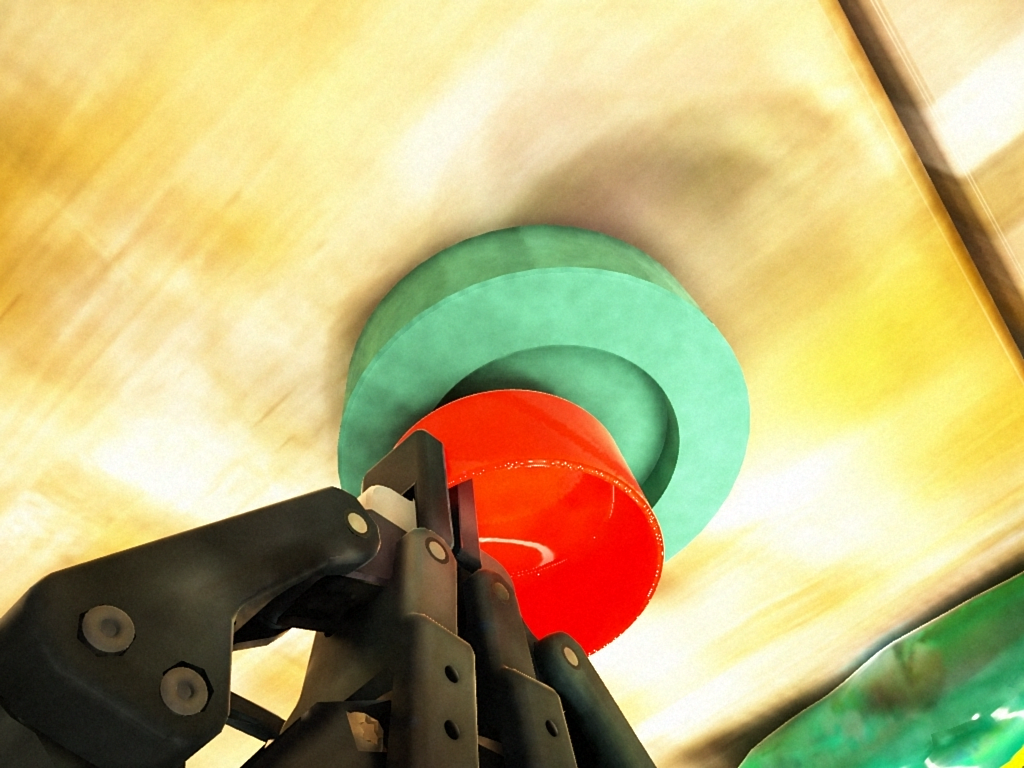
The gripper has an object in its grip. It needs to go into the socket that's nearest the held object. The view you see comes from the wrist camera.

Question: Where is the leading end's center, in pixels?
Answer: [502, 493]
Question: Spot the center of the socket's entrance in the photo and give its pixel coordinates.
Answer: [549, 463]
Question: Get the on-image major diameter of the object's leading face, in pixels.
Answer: 246
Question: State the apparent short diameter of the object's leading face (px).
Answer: 193
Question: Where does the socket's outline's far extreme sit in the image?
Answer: [568, 557]
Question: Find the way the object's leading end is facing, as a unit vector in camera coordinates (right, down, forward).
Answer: [-0.15, -0.49, 0.86]
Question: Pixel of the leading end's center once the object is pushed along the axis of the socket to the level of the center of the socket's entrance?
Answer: [500, 485]
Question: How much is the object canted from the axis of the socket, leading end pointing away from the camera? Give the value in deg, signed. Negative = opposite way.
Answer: +1
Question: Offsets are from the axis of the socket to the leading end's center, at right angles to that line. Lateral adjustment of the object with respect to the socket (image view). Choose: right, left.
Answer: Right
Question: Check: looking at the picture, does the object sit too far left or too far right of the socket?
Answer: Too far left
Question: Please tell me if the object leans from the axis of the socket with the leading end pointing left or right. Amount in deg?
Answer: 1° left
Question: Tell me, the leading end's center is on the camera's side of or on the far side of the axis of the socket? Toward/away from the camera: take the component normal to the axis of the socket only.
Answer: far side
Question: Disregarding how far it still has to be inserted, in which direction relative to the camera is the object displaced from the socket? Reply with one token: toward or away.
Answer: away
